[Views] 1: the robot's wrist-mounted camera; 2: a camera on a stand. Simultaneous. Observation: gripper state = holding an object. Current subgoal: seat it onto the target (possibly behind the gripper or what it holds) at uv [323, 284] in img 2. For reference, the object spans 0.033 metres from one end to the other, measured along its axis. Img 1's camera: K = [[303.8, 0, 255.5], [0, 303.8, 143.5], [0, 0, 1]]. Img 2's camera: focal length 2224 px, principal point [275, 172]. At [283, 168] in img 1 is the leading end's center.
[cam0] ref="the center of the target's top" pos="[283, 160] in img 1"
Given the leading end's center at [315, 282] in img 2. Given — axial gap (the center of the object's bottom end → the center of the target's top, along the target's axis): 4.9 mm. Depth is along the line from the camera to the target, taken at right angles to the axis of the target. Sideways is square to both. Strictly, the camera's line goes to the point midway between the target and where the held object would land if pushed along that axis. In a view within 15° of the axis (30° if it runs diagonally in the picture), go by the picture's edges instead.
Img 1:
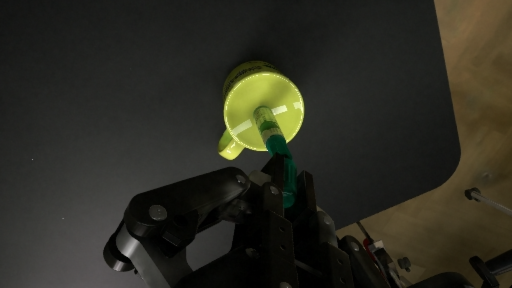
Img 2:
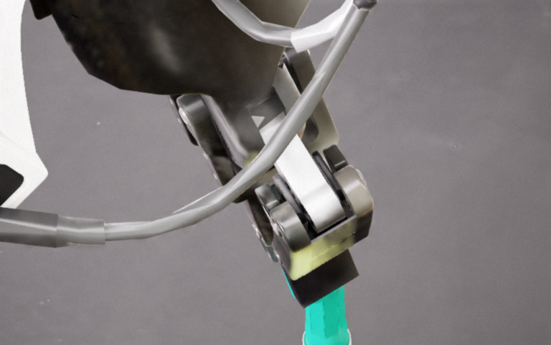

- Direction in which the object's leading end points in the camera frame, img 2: [0.26, 0.61, 0.75]
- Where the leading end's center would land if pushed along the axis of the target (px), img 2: [316, 291]
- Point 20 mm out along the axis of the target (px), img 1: [289, 174]
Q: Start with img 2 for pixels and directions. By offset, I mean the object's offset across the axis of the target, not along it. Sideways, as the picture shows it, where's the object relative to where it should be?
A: Too far left
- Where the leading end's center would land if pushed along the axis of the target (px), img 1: [282, 165]
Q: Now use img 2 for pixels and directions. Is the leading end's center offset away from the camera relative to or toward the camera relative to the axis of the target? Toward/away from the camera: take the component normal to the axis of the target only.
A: Toward
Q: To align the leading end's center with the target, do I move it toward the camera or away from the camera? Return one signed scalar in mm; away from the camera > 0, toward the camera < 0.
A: 2.7
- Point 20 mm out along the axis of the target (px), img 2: [321, 247]
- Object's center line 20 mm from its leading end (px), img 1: [283, 186]
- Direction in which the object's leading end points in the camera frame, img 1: [0.08, -0.46, 0.89]
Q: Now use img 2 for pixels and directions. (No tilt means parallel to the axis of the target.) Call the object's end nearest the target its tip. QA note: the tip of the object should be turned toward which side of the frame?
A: Left
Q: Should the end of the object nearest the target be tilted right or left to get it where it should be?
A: left
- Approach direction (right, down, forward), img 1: [-0.10, -0.36, 0.93]
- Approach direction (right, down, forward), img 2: [0.05, 0.63, 0.78]
